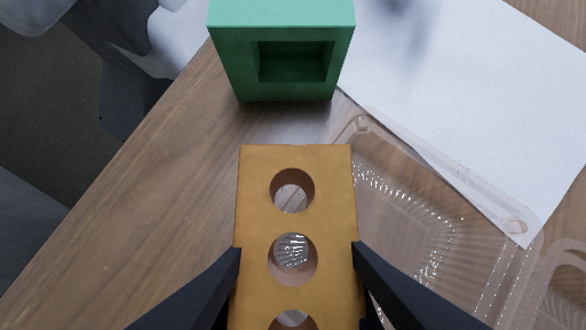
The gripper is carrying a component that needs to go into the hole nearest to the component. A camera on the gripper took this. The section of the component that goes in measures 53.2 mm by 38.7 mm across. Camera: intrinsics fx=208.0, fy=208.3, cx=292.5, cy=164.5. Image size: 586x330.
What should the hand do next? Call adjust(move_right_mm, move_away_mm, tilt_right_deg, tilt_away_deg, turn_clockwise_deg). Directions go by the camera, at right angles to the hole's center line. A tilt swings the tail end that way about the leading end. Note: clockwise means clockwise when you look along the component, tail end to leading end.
adjust(0.2, 12.6, 0, 1, -1)
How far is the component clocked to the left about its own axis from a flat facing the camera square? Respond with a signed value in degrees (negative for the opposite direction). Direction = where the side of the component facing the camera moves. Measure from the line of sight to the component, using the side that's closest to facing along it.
-2
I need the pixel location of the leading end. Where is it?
(294, 156)
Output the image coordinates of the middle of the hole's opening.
(292, 64)
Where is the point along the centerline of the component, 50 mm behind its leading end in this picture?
(295, 252)
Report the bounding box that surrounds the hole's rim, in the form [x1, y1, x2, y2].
[249, 40, 335, 82]
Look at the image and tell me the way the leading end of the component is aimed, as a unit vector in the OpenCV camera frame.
[-0.01, -0.96, 0.29]
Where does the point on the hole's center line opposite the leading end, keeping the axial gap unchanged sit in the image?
(294, 163)
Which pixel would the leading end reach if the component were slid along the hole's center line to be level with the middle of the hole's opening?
(291, 50)
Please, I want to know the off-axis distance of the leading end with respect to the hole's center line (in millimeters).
12.6 mm
